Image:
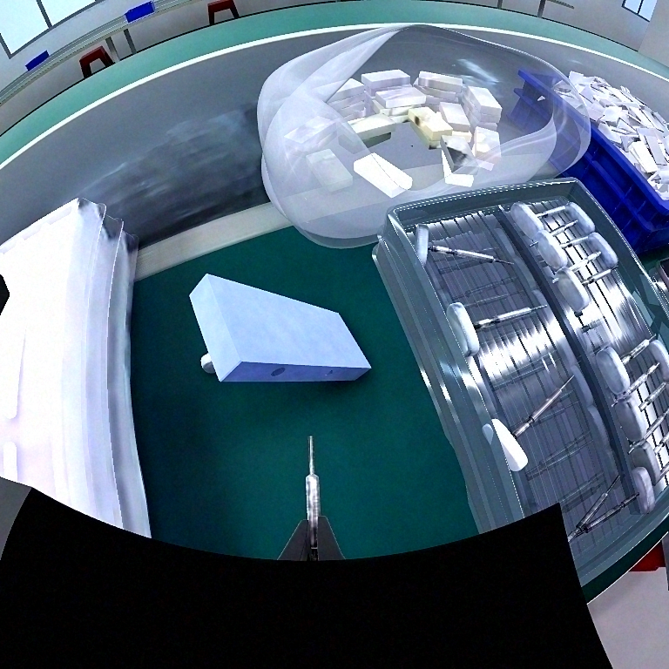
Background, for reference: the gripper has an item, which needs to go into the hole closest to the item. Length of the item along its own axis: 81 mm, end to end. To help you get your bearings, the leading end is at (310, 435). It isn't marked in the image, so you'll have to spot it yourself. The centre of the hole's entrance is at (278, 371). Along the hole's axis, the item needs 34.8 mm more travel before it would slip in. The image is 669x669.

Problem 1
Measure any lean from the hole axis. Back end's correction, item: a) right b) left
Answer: a
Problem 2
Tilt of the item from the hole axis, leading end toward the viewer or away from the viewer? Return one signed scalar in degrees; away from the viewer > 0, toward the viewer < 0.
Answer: 2
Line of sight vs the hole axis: 69 deg
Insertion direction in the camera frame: [-0.47, -0.80, 0.38]
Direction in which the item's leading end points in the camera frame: [-0.06, -0.89, 0.46]
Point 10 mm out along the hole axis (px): (286, 389)
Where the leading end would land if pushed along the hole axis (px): (278, 371)
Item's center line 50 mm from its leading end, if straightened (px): (363, 532)
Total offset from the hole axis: 0.2 mm
